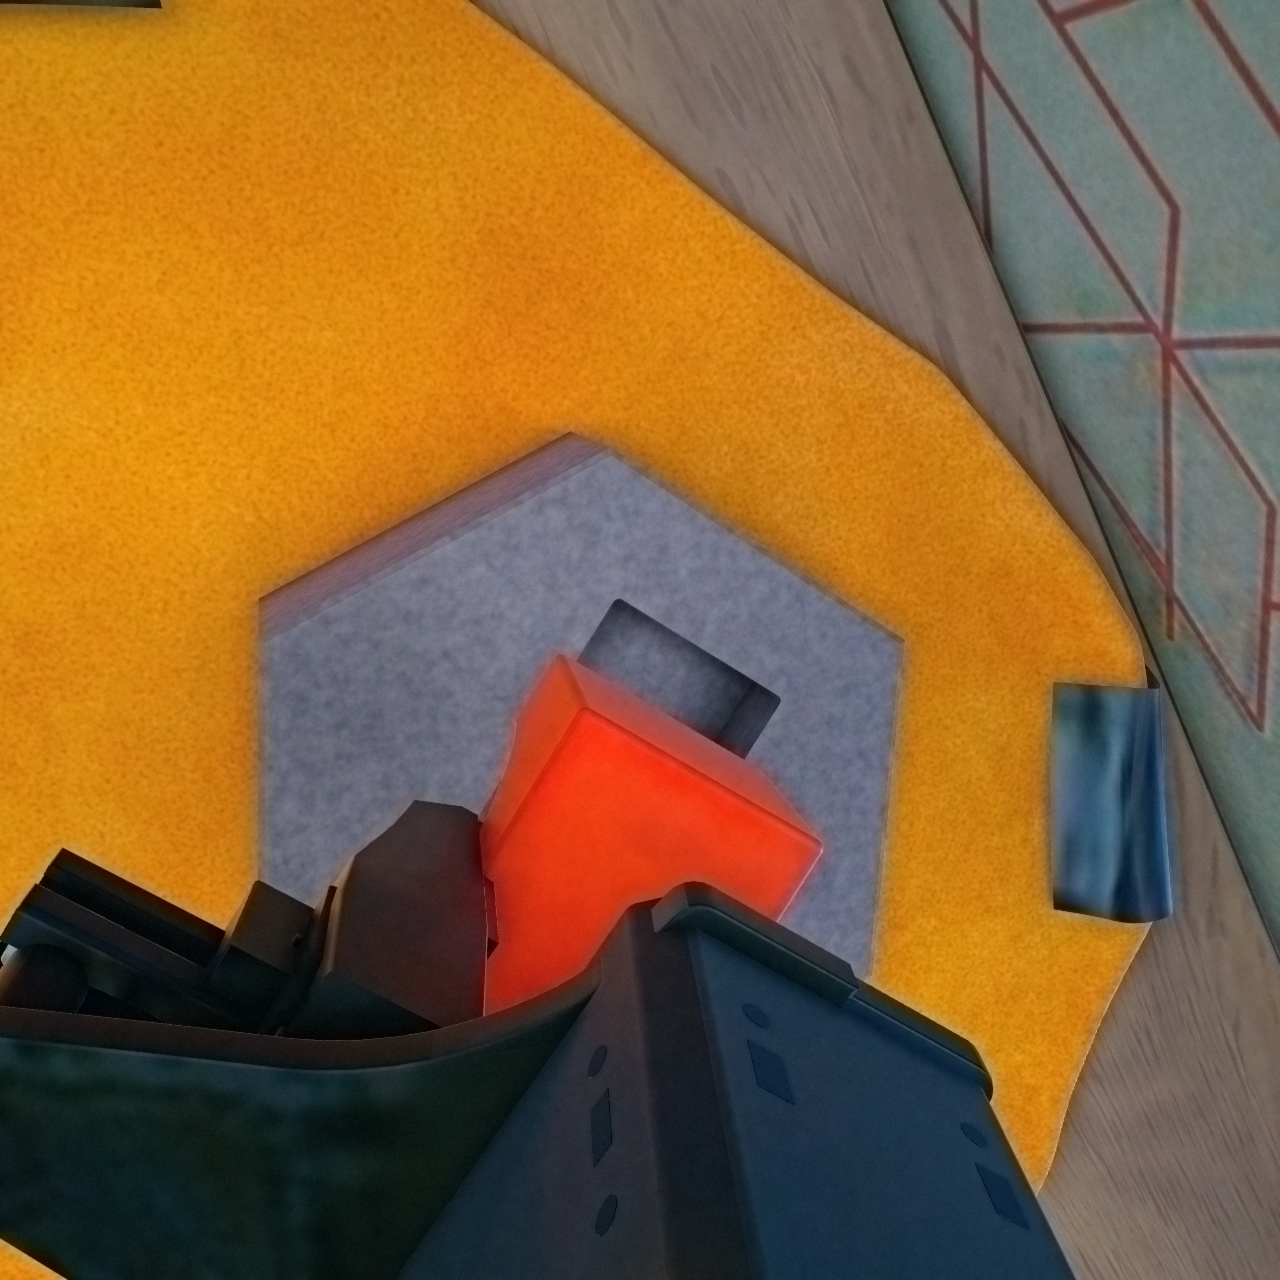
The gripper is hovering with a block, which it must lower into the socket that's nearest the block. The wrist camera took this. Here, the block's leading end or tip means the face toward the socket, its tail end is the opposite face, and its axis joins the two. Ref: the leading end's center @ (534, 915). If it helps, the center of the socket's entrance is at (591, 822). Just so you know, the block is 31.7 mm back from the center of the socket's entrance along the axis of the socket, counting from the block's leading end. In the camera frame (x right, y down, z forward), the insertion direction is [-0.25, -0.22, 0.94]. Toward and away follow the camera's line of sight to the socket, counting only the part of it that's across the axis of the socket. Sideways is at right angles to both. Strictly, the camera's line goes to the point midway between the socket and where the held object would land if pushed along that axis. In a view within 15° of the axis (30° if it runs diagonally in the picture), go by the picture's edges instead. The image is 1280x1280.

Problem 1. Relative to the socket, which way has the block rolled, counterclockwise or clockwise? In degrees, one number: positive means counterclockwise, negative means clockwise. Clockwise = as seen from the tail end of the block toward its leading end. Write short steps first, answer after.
Across its leading end, its midline runs from (429, 858) to (636, 970)
Matched to the socket, that would run from (430, 857) to (635, 971)
So it's rolled about 1° counterclockwise
Answer: 1
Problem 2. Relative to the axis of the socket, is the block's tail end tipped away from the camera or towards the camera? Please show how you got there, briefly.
Leading end at (534, 915)
20 mm back along its center line: (548, 983)
If it were straight, that would be at (568, 989)
The difference has a component of 14.7 px towards the camera
At about 8.43 px/mm, that's 14.7 / 8.43 = 1.7 mm
Its tail end leans asin(1.7 / 20) = 5° that way, so its leading end points away from the camera
Answer: Towards
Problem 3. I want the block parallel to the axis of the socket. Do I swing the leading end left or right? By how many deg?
Left, 4 deg
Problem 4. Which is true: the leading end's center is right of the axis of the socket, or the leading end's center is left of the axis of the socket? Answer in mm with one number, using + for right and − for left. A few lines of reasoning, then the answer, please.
Leading end at (534, 915), socket at (591, 822)
Gap along the axis ≈ 31.7 mm
Pushed straight in, it lands at (494, 826)
Its miss has a component of 87.4 px left
Scale that way ≈ 7.12 px/mm
Offset = 87.4 / 7.12 = 12.3 mm
Answer: -12.3
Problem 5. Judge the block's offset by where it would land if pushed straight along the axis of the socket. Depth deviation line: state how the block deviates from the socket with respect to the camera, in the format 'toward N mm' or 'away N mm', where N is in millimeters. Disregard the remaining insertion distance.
toward 6.7 mm
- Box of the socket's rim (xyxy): [394, 596, 783, 1034]
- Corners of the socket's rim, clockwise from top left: (616, 596), (783, 698), (568, 1034), (394, 949)
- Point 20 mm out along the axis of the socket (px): (625, 873)
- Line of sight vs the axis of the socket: 23 deg
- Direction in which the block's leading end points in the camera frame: [-0.14, -0.18, 0.97]
